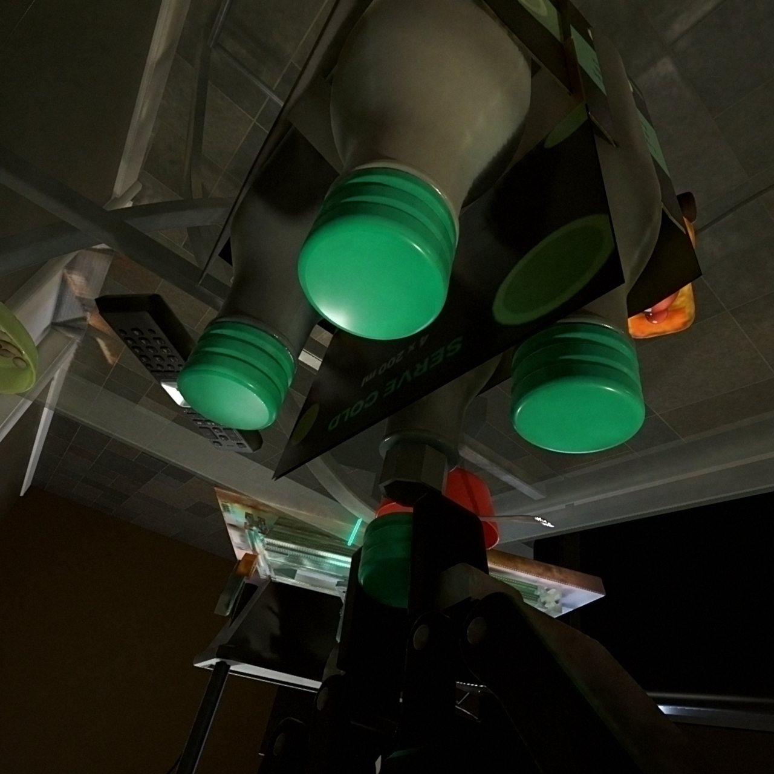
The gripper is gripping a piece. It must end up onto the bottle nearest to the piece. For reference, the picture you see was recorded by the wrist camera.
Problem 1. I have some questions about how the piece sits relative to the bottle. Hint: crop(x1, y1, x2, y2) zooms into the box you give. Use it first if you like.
crop(290, 450, 490, 650)
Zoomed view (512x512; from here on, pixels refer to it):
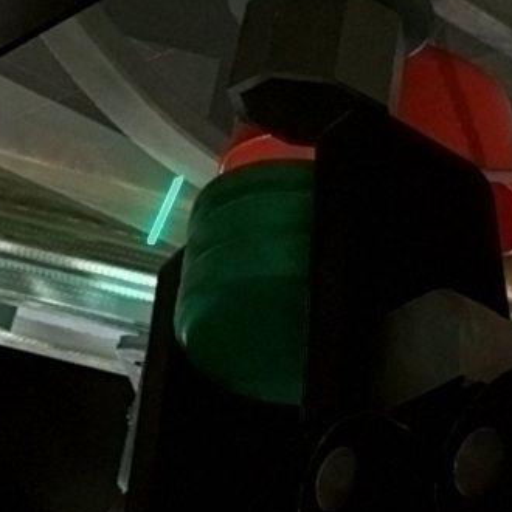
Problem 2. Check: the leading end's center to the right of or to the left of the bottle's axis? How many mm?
right, 0.9 mm
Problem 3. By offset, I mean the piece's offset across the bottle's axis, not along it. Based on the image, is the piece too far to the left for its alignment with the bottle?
No
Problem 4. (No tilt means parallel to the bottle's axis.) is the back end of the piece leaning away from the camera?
no
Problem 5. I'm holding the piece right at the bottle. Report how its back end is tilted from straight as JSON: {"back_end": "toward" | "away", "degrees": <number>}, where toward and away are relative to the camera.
{"back_end": "toward", "degrees": 17}
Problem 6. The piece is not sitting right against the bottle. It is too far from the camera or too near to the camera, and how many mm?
Too far from the camera, by 9.4 mm.
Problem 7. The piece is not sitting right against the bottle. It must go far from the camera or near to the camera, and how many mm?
Near to the camera, by 9.4 mm.
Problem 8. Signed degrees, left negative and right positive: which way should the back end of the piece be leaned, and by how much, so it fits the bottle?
-5°
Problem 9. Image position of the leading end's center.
[297, 226]
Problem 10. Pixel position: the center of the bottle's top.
[309, 113]
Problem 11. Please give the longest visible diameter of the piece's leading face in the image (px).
216 px
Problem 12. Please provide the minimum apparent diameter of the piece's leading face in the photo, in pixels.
134 px
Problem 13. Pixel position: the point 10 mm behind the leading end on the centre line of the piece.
[291, 301]
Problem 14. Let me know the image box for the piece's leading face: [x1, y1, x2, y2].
[190, 155, 406, 290]
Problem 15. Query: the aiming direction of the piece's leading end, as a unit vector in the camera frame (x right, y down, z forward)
[0.09, -0.58, 0.81]
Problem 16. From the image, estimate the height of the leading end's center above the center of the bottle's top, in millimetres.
10.0 mm
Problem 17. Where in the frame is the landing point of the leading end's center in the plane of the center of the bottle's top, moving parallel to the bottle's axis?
[311, 147]
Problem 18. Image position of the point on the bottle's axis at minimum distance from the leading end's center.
[294, 195]
